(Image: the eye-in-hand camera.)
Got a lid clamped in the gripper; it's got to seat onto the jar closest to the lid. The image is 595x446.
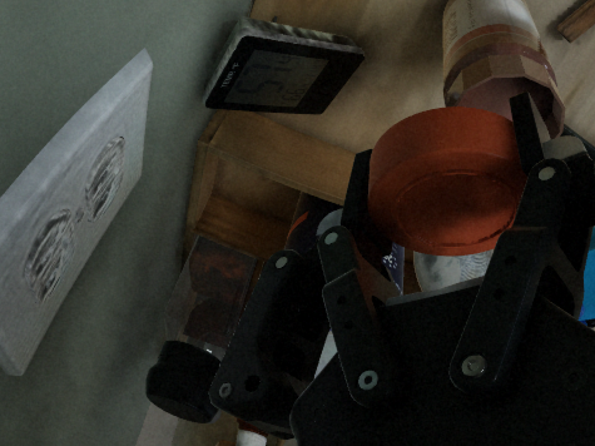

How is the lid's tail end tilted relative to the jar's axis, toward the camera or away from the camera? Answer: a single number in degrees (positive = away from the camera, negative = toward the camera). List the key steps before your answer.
If it were straight, the lid would be seen about 42° from end-on
It's seen about 46° from end-on
Its tail end leans 46 - 42 = 4° away from the camera, so its leading end points toward the camera
Answer: 4
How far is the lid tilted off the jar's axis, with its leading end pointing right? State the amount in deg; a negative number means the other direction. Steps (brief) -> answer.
Leading end at [452, 168]
20 mm back along its center line: [456, 211]
If it were straight, that would be at [455, 208]
The difference has a component of 0.6 px right
At about 3.13 px/mm, that's 0.6 / 3.13 = 0.2 mm
Its tail end leans asin(0.2 / 20) = 1° that way, so its leading end points left
Answer: -1
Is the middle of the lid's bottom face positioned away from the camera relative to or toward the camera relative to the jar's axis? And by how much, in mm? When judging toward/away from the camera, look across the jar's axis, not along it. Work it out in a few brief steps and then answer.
Leading end at [452, 168], jar at [507, 124]
Gap along the axis ≈ 38.5 mm
Pushed straight on, it lands at [449, 107]
Its miss has a component of 23.8 px toward the camera
Scale that way ≈ 1.9 px/mm
Offset = 23.8 / 1.9 = 12.5 mm
Answer: 12.5 mm toward
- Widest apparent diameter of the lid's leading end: 165 px
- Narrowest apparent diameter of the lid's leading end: 111 px
